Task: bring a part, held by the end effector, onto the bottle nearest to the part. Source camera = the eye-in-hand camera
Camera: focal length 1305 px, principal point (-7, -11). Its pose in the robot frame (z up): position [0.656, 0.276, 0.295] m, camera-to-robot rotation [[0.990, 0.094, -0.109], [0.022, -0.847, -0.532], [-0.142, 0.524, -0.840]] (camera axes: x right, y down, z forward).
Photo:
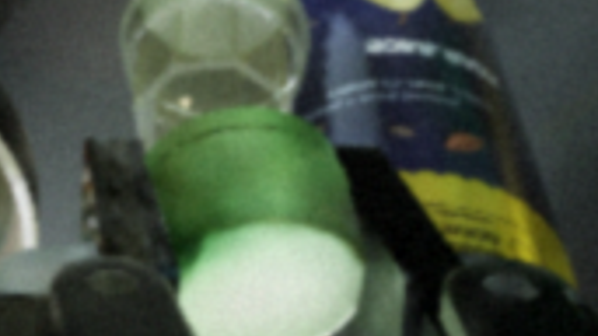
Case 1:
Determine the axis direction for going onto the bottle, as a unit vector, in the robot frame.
[0.00, 0.00, -1.00]

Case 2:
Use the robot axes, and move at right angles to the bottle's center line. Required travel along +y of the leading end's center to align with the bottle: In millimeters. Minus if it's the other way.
4

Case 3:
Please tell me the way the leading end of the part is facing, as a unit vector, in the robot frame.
[-0.15, 0.08, -0.99]

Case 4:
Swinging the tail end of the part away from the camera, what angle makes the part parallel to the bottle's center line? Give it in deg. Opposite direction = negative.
-6

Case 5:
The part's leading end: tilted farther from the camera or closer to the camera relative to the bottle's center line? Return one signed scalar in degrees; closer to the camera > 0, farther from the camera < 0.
6

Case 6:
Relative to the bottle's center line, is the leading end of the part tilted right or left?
Left

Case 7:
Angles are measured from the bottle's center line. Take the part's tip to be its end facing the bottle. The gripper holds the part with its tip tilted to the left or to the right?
The tip is tilted to the left.

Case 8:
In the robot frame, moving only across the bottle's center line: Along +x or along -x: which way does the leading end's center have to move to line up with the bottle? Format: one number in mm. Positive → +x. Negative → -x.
-3

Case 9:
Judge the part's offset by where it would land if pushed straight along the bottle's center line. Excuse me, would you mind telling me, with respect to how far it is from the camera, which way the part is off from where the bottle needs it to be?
Too far from the camera

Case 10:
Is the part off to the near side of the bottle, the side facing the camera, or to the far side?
far

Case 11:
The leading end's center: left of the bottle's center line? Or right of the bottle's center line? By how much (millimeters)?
Right, 3 mm

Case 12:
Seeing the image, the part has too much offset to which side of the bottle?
The right

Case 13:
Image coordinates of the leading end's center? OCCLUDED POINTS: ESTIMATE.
(236, 180)

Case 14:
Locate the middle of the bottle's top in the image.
(213, 123)

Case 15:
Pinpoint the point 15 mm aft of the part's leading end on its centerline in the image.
(256, 274)

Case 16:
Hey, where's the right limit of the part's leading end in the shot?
(338, 172)

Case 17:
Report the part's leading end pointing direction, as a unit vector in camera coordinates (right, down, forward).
[0.00, -0.60, 0.80]

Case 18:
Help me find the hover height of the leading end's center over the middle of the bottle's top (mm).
5 mm

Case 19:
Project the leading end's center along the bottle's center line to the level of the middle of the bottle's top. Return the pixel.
(235, 154)

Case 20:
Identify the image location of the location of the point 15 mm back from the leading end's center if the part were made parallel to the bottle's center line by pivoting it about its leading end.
(238, 265)
